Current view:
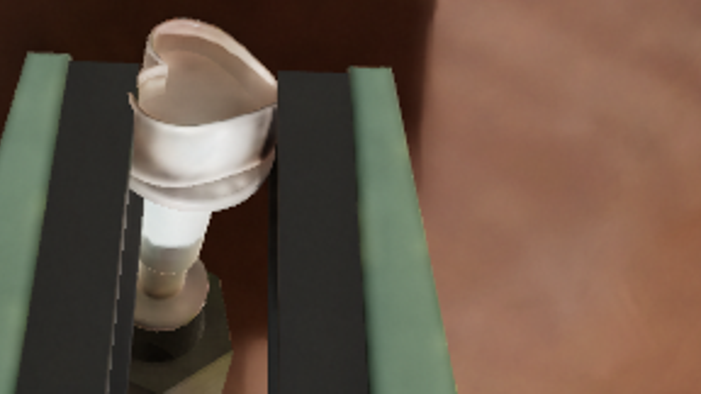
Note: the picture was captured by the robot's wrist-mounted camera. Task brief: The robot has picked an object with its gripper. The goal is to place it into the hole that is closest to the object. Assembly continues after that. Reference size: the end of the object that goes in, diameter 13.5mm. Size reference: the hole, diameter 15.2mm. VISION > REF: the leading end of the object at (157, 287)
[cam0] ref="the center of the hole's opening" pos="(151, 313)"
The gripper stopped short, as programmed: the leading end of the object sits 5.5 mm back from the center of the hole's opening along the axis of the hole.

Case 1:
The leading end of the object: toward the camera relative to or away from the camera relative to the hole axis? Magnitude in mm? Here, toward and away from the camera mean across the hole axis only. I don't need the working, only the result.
0 mm
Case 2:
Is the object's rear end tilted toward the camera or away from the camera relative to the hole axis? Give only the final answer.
Toward
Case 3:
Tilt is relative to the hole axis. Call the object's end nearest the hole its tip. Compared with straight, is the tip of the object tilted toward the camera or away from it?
The tip is tilted 7° away from the camera.
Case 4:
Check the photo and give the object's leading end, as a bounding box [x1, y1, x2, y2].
[107, 244, 206, 334]
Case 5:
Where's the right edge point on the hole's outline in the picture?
(205, 324)
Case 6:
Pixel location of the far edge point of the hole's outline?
(160, 270)
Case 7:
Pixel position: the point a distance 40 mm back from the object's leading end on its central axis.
(201, 88)
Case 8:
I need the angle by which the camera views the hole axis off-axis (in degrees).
38°
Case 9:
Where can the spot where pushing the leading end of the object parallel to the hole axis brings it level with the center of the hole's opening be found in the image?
(152, 313)
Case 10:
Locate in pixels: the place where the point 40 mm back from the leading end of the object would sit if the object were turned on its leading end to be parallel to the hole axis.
(204, 57)
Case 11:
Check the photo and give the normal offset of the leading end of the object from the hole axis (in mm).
0 mm
